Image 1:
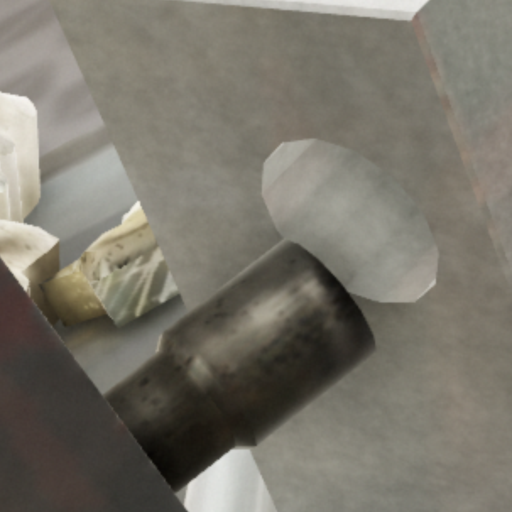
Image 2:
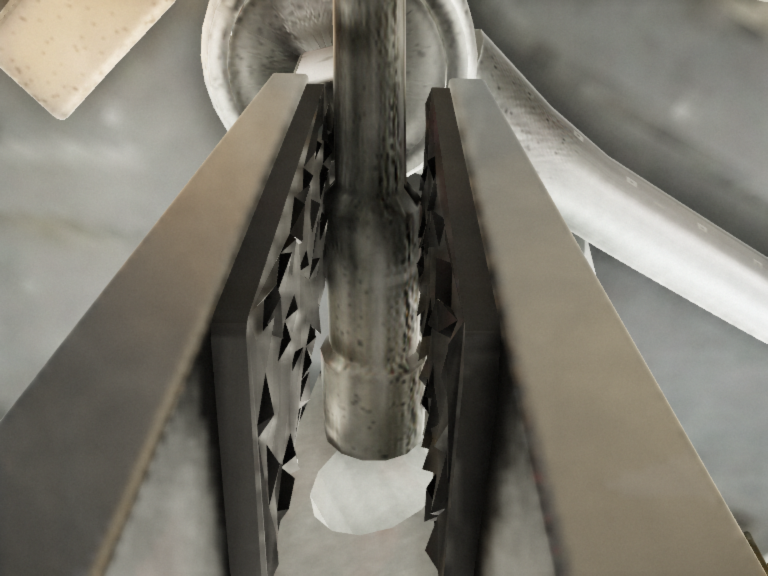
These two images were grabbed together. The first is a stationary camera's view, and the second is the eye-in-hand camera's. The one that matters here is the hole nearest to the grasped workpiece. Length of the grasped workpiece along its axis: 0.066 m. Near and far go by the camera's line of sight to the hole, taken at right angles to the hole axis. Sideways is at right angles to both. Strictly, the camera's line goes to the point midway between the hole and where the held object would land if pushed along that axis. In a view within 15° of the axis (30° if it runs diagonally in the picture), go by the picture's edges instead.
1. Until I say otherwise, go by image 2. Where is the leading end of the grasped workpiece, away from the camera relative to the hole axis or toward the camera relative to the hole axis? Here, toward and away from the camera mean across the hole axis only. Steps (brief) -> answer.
Image 2: leading end at (373, 427), hole at (376, 478)
Image 1: leading end at (327, 297), hole at (348, 222)
Let g be the gap along the axis, d the offset away from image 2's camera, and s the offset to the right in image 2
s ≈ 2.7 mm
In image 2 it looks 6.1 mm out along the axis: 0.73 g + 0.68 d - 0.01 s = 6.1
In image 1 it looks 3.2 mm across the axis (right is positive): 0.99 d - 0.12 s = 3.2
Solving: g = 5.1 mm, d = 3.6 mm
Final answer: Away
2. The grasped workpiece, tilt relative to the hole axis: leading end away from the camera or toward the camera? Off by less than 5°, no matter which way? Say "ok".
Away
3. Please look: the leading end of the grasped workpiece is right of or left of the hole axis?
Right
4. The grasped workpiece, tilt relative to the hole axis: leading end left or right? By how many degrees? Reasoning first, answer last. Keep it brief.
Leading end at (373, 427)
50 mm back along its center line: (370, 61)
If it were straight, that would be at (210, 87)
The difference has a component of 151.5 px right
At about 9.75 px/mm, that's 151.5 / 9.75 = 15.5 mm
Its back end leans asin(15.5 / 50) = 18° that way, so its leading end points left
Final answer: Left, 18°
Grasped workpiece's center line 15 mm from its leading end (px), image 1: (193, 401)
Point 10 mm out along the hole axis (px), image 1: (281, 292)
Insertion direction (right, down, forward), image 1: [0.56, -0.57, 0.60]
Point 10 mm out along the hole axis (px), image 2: (350, 426)
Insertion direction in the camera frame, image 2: [0.33, 0.79, 0.51]
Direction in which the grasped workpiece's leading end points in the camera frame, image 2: [0.00, 0.84, 0.55]
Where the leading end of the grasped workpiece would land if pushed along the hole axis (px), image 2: (386, 453)
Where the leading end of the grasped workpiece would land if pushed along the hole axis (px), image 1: (360, 261)
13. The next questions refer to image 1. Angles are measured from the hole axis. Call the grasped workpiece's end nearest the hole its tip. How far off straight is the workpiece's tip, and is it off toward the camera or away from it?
17°, toward the camera
